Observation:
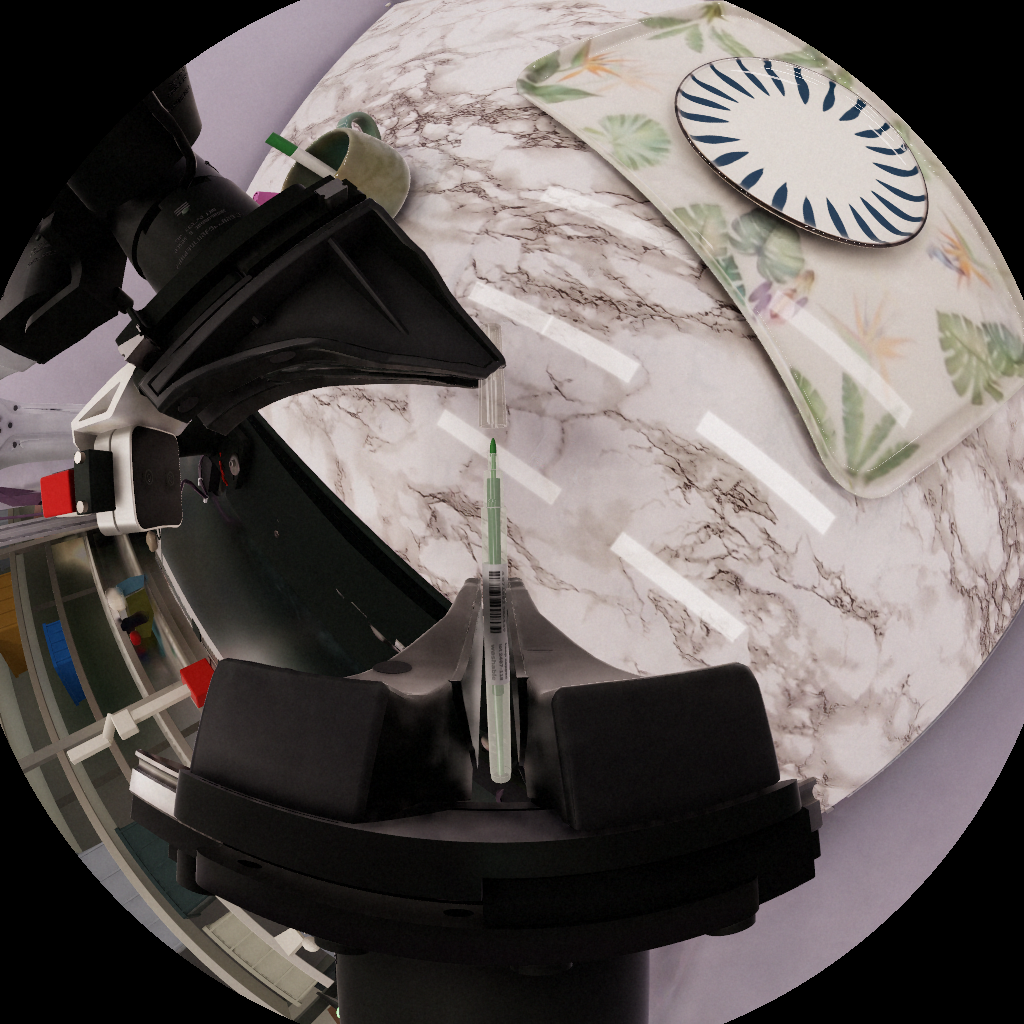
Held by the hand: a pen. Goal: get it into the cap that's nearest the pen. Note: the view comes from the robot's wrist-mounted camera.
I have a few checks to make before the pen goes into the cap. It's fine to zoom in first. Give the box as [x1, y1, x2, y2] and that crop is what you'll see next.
[470, 420, 570, 520]
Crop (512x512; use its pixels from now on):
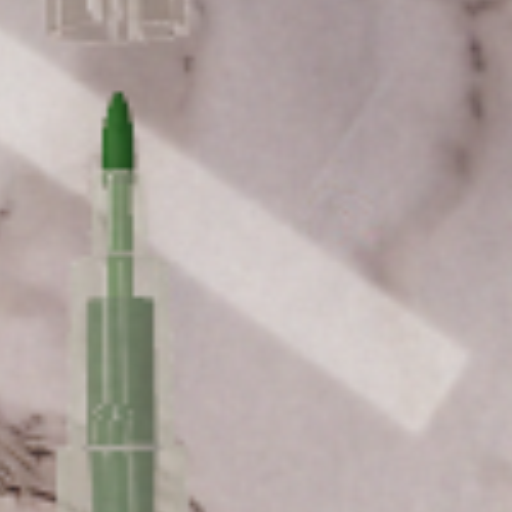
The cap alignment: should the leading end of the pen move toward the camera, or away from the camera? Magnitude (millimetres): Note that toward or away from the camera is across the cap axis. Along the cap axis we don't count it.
Unclear from this view: probably between 10.0 mm toward and 0.0 mm. I'd look again from closer, or from another side.
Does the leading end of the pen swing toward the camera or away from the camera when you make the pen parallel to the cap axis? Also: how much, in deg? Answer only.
toward, 3 degrees
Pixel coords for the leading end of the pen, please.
(117, 91)
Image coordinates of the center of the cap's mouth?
(117, 32)
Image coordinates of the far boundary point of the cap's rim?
(117, 41)
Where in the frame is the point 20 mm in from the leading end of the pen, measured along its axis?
(120, 354)
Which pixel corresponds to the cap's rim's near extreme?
(116, 22)
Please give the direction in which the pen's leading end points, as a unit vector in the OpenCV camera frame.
[-0.02, -1.00, 0.00]
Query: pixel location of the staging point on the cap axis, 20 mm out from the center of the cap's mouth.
(127, 304)
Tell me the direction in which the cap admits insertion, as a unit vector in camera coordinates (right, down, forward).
[-0.04, -1.00, -0.06]
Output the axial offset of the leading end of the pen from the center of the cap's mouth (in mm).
3.6 mm
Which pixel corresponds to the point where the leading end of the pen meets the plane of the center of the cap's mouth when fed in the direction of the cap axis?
(116, 44)
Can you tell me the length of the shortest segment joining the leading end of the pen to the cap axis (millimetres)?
5.6 mm
